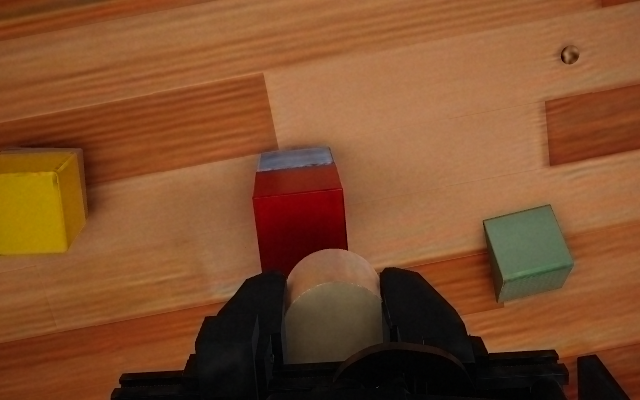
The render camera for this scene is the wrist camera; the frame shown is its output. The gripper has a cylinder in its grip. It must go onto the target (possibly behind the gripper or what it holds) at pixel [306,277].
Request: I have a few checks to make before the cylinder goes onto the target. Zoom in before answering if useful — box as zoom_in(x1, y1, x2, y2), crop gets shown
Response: zoom_in(160, 10, 550, 400)
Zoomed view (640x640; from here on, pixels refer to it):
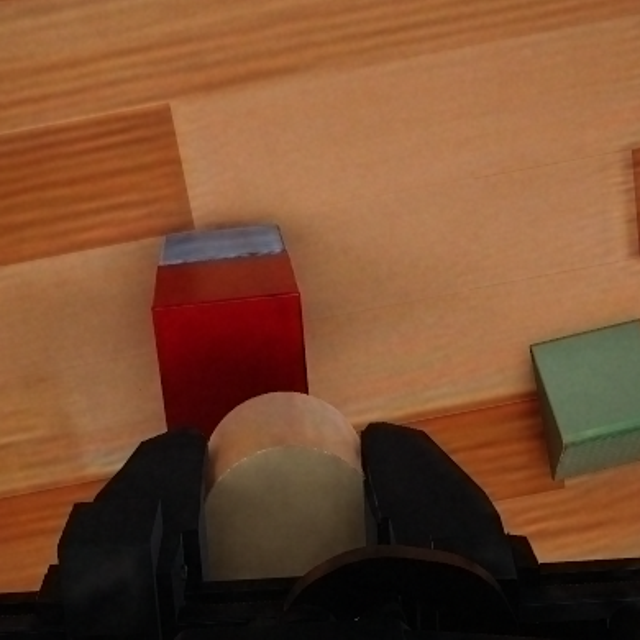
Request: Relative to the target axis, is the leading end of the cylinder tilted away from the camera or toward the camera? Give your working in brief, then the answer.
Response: If it were straight, the cylinder would be seen about 26° from end-on
It's seen about 20° from end-on
Its back end leans 26 - 20 = 6° toward the camera, so its leading end points away from the camera
Answer: Away
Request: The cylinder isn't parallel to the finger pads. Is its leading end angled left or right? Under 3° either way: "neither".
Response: Left
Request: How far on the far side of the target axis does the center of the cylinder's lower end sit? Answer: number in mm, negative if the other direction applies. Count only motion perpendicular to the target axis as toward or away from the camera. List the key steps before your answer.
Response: Leading end at x=283, y=467, target at x=240, y=438
Gap along the axis ≈ 24.1 mm
Pushed straight on, it lands at x=274, y=415
Its miss has a component of 18.2 px toward the camera
Scale that way ≈ 4.53 px/mm
Offset = 18.2 / 4.53 = 4.0 mm
Answer: -4.0
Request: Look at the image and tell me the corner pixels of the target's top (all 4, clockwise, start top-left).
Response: x=149, y=307, x=300, y=291, x=324, y=559, x=185, y=575
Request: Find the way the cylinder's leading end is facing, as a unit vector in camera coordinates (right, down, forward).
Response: [-0.06, -0.21, 0.98]
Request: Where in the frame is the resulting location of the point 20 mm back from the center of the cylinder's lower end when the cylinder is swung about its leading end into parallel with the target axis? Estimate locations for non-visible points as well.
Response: x=292, y=519
